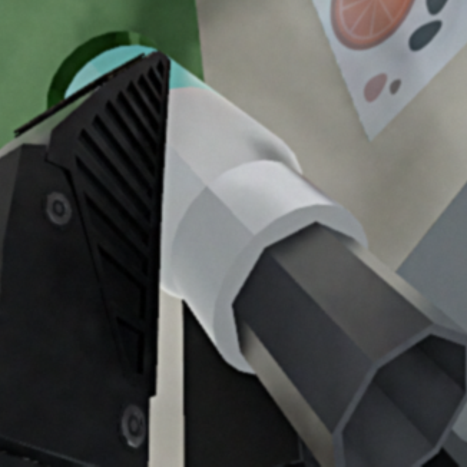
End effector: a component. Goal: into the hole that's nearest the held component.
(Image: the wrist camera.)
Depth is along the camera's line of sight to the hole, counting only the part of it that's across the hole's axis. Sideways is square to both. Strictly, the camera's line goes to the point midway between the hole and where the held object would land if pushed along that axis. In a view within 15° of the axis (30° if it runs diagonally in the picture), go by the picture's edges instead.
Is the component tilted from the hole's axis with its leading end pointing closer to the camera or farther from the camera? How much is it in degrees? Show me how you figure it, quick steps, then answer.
If it were straight, the component would be seen about 38° from end-on
It's seen about 31° from end-on
Its back end leans 38 - 31 = 7° closer to the camera, so its leading end points farther from the camera
Answer: Farther, 7°
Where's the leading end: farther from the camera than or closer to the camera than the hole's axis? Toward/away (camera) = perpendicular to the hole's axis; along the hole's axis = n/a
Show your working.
Leading end at (123, 106), hole at (111, 92)
Gap along the axis ≈ 5.5 mm
Pushed straight in, it lands at (115, 97)
Its miss has a component of 6.1 px farther from the camera
Scale that way ≈ 2.85 px/mm
Offset = 6.1 / 2.85 = 2.1 mm
Answer: Farther
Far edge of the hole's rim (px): (144, 130)
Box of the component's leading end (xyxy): [60, 44, 181, 165]
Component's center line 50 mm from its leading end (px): (210, 199)
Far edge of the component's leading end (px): (158, 145)
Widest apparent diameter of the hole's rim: 135 px
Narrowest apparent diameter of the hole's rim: 107 px
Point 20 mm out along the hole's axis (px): (142, 128)
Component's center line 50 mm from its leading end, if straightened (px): (222, 219)
